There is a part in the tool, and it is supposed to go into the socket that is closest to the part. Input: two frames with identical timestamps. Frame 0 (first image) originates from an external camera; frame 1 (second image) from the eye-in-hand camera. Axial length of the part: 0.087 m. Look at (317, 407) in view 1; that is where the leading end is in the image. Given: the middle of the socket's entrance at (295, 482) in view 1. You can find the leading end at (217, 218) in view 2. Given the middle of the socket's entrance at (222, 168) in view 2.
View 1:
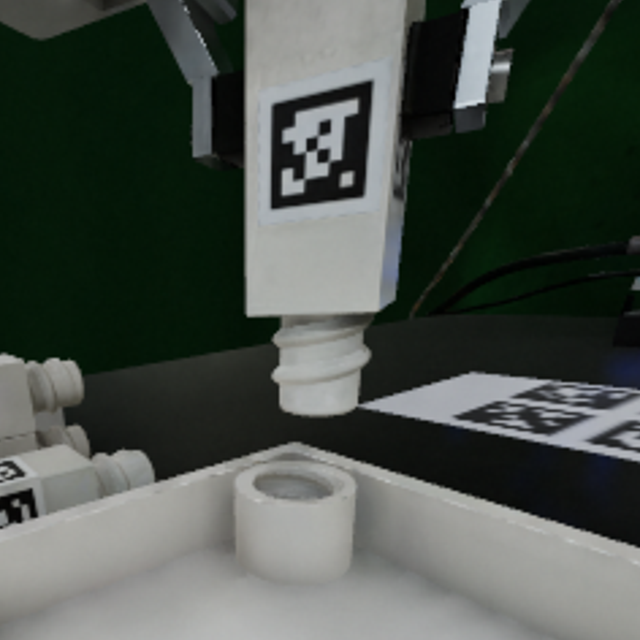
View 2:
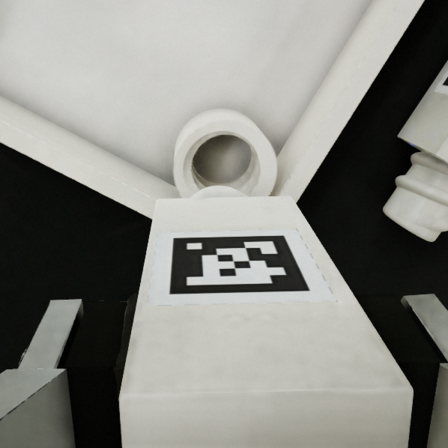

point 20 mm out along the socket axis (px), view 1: (297, 411)
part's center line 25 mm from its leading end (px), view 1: (322, 311)
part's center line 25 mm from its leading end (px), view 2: (224, 258)
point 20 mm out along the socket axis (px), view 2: (228, 188)
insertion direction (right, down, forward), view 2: [-0.02, -0.25, 0.97]
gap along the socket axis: 18.9 mm
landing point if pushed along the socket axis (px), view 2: (213, 197)
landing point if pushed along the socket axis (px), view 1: (314, 472)
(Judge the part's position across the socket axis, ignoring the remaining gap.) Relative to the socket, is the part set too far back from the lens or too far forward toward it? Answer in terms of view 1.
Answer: Too far back from the lens, 8.2 mm.
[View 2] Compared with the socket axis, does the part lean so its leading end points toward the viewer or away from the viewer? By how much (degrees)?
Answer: 0°
